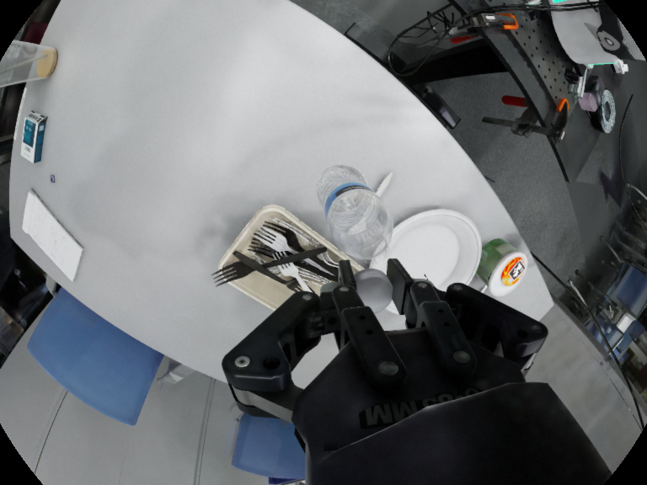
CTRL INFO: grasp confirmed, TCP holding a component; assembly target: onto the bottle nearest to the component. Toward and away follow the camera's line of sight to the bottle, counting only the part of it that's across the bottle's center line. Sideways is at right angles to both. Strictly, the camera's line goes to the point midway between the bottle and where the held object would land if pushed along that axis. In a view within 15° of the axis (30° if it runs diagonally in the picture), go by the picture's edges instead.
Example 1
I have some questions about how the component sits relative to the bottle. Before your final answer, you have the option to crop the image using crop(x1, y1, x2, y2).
crop(320, 210, 420, 310)
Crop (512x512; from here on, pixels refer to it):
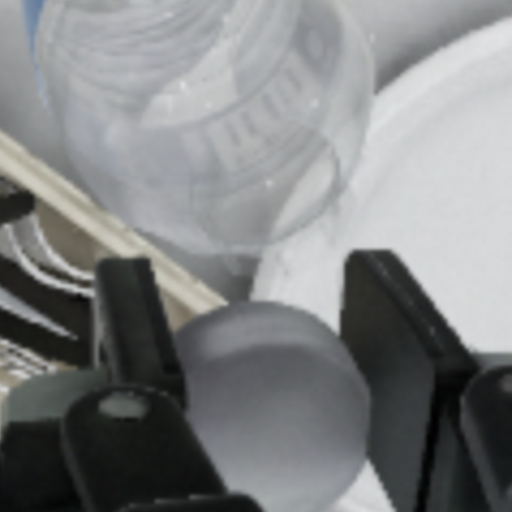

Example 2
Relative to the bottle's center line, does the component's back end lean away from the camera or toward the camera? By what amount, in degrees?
toward, 7.3°

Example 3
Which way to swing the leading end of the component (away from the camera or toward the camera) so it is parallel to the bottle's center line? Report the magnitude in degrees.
toward, 7.3°

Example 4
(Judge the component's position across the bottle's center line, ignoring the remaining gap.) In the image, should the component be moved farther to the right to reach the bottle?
Yes

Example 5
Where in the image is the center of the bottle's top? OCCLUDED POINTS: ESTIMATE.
(280, 217)

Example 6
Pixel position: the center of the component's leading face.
(245, 396)

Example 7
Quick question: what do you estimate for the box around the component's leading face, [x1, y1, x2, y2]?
[134, 296, 352, 489]

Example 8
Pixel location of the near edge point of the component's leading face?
(203, 308)

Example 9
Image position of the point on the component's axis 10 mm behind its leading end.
(260, 437)

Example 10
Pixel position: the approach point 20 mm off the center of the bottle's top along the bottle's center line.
(317, 287)

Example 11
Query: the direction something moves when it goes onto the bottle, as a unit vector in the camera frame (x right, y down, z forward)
[-0.09, -0.46, 0.88]

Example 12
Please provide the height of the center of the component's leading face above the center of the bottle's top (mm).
35.8 mm

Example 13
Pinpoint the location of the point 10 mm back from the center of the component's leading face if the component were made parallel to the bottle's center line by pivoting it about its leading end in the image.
(263, 445)

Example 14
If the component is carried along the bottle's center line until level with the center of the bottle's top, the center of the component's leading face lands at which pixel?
(191, 255)
